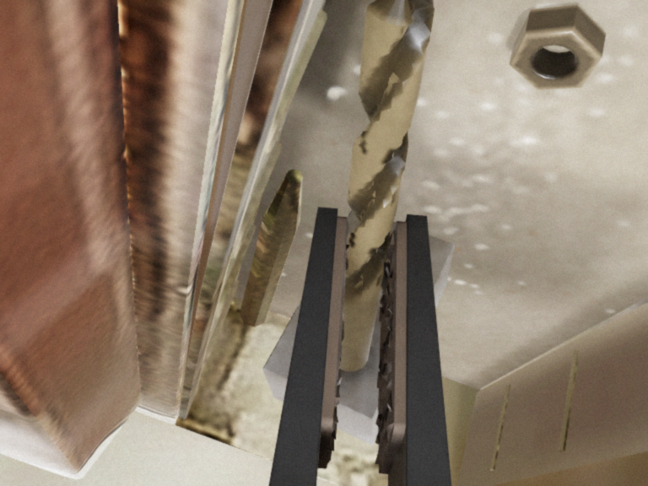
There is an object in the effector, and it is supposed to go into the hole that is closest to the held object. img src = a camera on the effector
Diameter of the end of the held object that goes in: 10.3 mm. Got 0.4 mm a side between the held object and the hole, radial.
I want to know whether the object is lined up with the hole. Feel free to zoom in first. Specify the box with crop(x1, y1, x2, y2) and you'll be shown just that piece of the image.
crop(250, 260, 440, 450)
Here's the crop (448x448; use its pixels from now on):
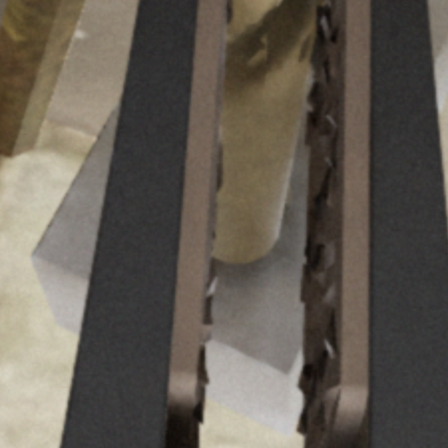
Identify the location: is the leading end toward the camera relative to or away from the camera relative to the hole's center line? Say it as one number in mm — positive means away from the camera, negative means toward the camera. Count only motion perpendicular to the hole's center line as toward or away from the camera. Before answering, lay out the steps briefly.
Leading end at (235, 227), hole at (246, 191)
Gap along the axis ≈ 5.4 mm
Pushed straight in, it lands at (237, 242)
Its miss has a component of 51.0 px toward the camera
Scale that way ≈ 7.64 px/mm
Offset = 51.0 / 7.64 = 6.7 mm
=> -6.7
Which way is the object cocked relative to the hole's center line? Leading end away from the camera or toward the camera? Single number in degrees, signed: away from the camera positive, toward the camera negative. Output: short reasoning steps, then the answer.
If it were straight, the object would be seen about 21° from end-on
It's seen about 27° from end-on
Its tail end leans 27 - 21 = 6° away from the camera, so its leading end points toward the camera
=> -6
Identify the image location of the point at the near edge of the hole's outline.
(249, 233)
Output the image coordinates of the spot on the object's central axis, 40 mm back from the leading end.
(262, 44)
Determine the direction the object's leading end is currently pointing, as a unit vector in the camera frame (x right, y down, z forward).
[-0.04, 0.59, 0.81]
